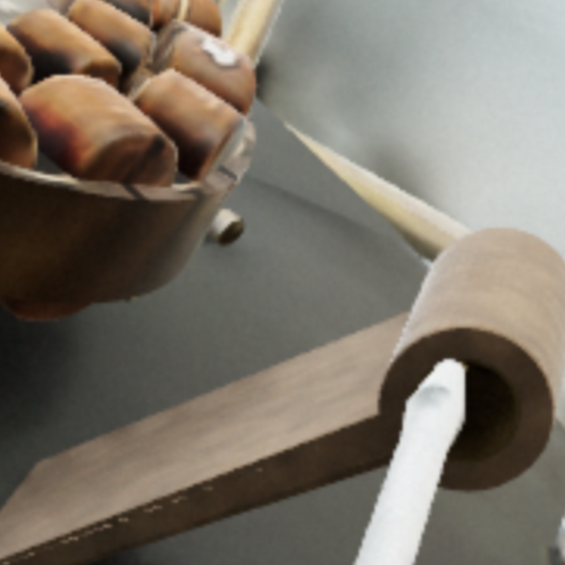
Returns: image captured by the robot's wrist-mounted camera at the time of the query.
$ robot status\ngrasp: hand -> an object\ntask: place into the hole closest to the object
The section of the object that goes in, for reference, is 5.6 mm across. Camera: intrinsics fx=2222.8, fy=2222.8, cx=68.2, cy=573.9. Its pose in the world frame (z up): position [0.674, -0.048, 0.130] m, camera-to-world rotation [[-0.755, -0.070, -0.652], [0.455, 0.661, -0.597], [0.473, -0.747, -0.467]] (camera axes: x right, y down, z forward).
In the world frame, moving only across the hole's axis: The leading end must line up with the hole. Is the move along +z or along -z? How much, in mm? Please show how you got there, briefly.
Move right ≈ 2.7 mm, along [-0.64, 0.72, 0.28]
Move to the far side ≈ 6.2 mm, along [-0.18, 0.21, -0.96]
z: 2.7 × 0.28 + 6.2 × -0.96 = -5.2 mm
So: -z, 5.2 mm

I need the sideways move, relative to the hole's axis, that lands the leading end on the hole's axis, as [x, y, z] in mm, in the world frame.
[-2.8, 3.2, -5.2]

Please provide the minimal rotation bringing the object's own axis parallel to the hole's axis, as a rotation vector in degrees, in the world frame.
[1, -1, -1]

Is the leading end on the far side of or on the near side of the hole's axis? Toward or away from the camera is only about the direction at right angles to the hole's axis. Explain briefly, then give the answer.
Leading end at (449, 374), hole at (464, 411)
Gap along the axis ≈ 8.3 mm
Pushed straight in, it lands at (458, 349)
Its miss has a component of 56.5 px to the near side
Scale that way ≈ 9.16 px/mm
Offset = 56.5 / 9.16 = 6.2 mm
So: near side
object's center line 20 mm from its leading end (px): (426, 445)
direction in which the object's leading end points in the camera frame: [0.26, -0.41, 0.88]
